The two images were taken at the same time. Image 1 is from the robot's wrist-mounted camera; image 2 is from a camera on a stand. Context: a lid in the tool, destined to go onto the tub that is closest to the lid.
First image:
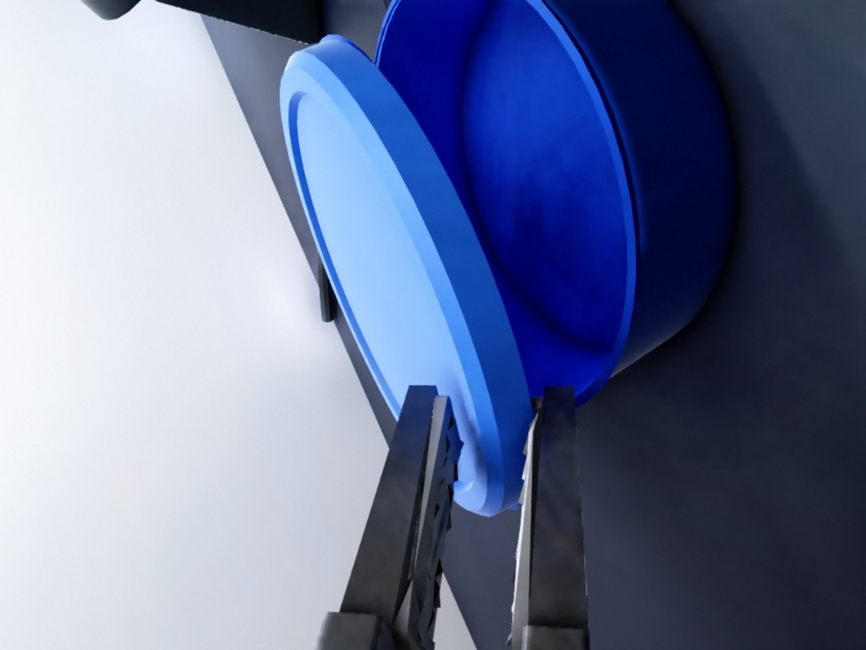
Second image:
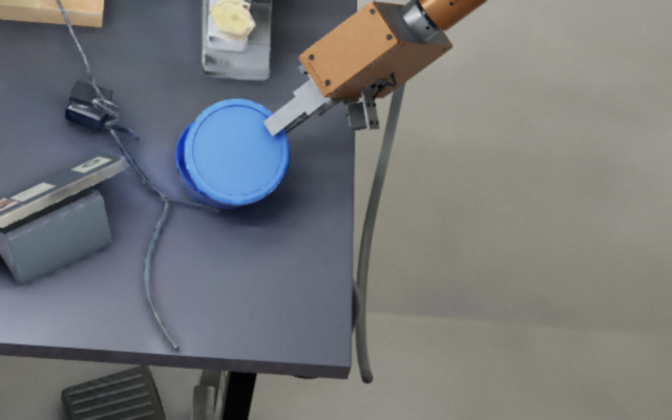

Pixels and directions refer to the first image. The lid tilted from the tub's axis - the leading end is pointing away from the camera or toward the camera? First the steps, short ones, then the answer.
If it were straight, the lid would be seen about 66° from end-on
It's seen about 77° from end-on
Its rear end leans 77 - 66 = 11° away from the camera, so its leading end points toward the camera
=> Toward
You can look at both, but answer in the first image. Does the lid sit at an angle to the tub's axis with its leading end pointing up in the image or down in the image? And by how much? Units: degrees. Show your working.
Leading end at (413, 281)
10 mm back along its center line: (366, 301)
If it were straight, that would be at (367, 297)
The difference has a component of 3.5 px down in the image
At about 5.19 px/mm, that's 3.5 / 5.19 = 0.7 mm
Its rear end leans asin(0.7 / 10) = 4° that way, so its leading end points up in the image
=> Up, 4 deg
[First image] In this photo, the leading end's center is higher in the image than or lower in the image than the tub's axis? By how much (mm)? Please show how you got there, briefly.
Leading end at (413, 281), tub at (477, 195)
Gap along the axis ≈ 17.1 mm
Pushed straight on, it lands at (485, 257)
Its miss has a component of 61.1 px down in the image
Scale that way ≈ 4.98 px/mm
Offset = 61.1 / 4.98 = 12.3 mm
=> Lower, 12.3 mm
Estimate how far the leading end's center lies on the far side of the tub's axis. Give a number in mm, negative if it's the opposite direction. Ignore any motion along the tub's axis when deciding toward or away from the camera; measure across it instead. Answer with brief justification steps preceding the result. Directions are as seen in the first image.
The first image: leading end at (413, 281), tub at (477, 195)
The second image: leading end at (236, 153), tub at (223, 154)
Let g be the gap along the axis, d the offset away from the first image's camera, and s the offset downward in the first image
s ≈ 12.3 mm
In the first image it looks 16.8 mm out along the axis: 0.87 g + 0.5 d - 0.02 s = 16.8
In the second image it looks 3.0 mm out along the axis: 0.52 g - 0.84 d - 0.17 s = 3.0
Solving: g = 17.0 mm, d = 4.5 mm
=> 4.5
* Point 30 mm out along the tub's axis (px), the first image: (341, 236)
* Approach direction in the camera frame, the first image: [0.86, -0.32, 0.41]
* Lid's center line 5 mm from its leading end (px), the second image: (237, 151)
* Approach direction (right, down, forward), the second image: [-0.11, 0.49, 0.86]
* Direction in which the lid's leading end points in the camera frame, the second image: [-0.12, 0.32, 0.94]
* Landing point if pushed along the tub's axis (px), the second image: (235, 162)
